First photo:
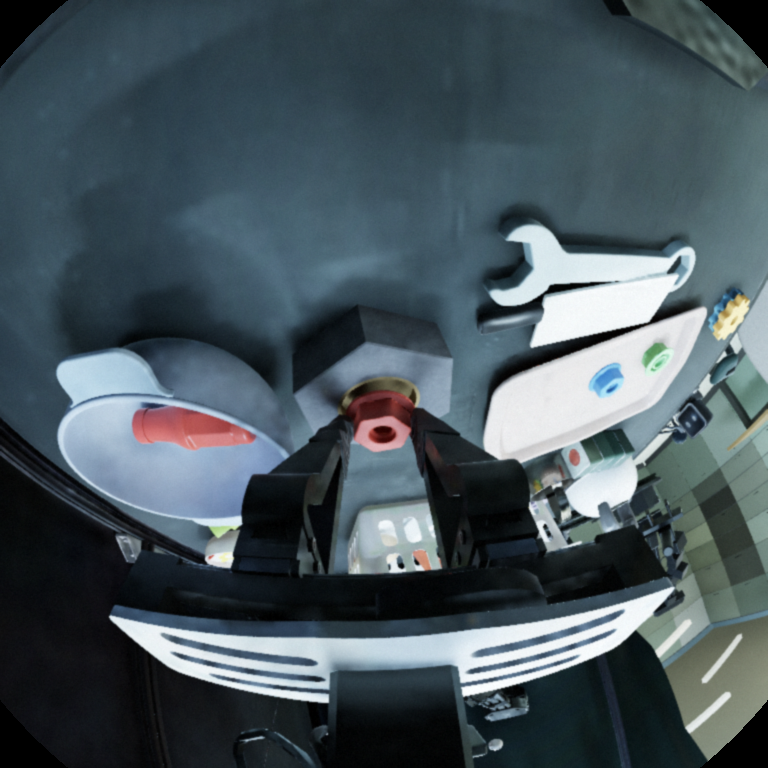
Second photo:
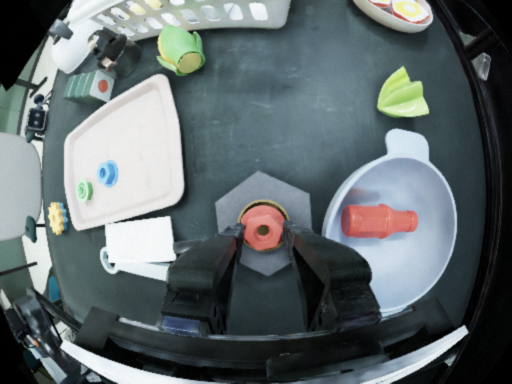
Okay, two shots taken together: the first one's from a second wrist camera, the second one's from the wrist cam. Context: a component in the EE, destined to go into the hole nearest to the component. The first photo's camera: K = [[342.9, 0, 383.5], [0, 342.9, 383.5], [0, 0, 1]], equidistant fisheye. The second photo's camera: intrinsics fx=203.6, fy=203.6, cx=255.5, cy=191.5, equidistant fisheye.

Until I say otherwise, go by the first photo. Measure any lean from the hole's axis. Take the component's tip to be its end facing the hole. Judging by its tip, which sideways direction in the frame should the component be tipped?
Left
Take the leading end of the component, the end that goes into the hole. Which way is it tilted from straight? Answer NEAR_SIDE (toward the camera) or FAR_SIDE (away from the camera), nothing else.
FAR_SIDE
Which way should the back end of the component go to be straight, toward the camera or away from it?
Away from the camera, by 8.6°.
